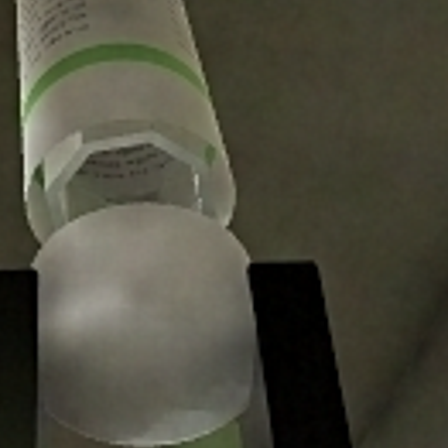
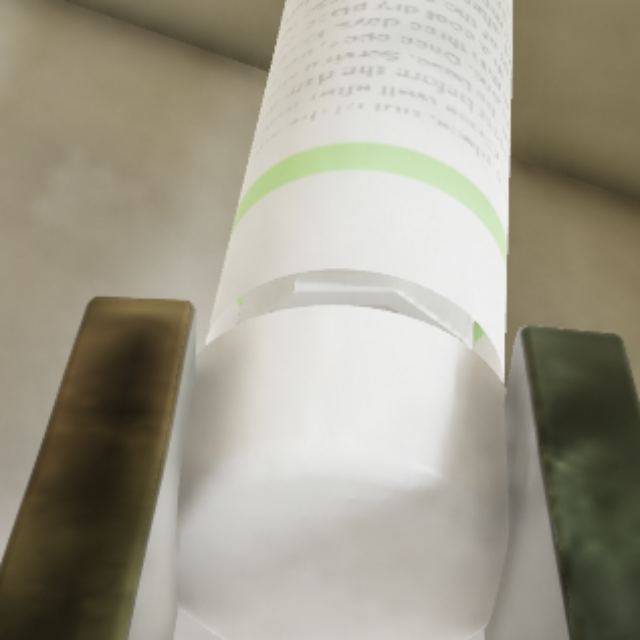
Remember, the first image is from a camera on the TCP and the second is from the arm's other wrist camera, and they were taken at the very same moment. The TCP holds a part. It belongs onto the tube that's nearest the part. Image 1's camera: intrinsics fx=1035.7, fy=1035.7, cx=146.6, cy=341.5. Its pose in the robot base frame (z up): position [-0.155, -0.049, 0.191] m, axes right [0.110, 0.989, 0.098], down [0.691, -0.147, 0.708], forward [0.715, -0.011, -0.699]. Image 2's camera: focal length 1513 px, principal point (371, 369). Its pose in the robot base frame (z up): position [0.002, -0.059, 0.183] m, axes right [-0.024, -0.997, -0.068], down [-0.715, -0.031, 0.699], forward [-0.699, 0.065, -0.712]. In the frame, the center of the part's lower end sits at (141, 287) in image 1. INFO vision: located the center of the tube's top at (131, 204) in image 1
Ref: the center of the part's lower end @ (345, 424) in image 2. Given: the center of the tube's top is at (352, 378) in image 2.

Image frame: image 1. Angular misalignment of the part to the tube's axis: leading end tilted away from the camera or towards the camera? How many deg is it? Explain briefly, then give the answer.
If it were straight, the part would be seen about 43° from end-on
It's seen about 43° from end-on
Its tail end leans 43 - 43 = 0°
Final answer: 0 degrees
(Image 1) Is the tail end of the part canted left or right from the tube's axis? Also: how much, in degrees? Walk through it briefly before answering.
Leading end at (141, 287)
10 mm back along its center line: (147, 352)
If it were straight, that would be at (150, 352)
The difference has a component of 2.8 px left
At about 9.67 px/mm, that's 2.8 / 9.67 = 0.3 mm
Its tail end leans asin(0.3 / 10) = 2° that way, so its leading end points right
Final answer: 2 degrees left
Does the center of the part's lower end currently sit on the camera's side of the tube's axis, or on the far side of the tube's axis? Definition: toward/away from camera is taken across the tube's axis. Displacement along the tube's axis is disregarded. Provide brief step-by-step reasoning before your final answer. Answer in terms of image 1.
Image 1: leading end at (141, 287), tube at (131, 204)
Image 2: leading end at (345, 424), tube at (352, 378)
Let g be the gap along the axis, d the offset away from image 1's camera, and s the offset to the right in image 1
s ≈ -0.2 mm
In image 1 it looks 9.1 mm out along the axis: 0.62 g + 0.79 d = 9.1
In image 2 it looks 3.4 mm out along the axis: 0.71 g - 0.7 d + 0.07 s = 3.4
Solving: g = 9.1 mm, d = 4.4 mm
Final answer: far side
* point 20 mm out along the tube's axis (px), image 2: (330, 580)
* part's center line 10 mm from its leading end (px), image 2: (337, 531)
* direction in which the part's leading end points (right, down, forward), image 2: [0.04, -0.70, 0.71]
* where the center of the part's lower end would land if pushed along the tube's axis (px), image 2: (354, 338)
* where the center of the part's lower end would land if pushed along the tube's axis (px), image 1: (133, 234)
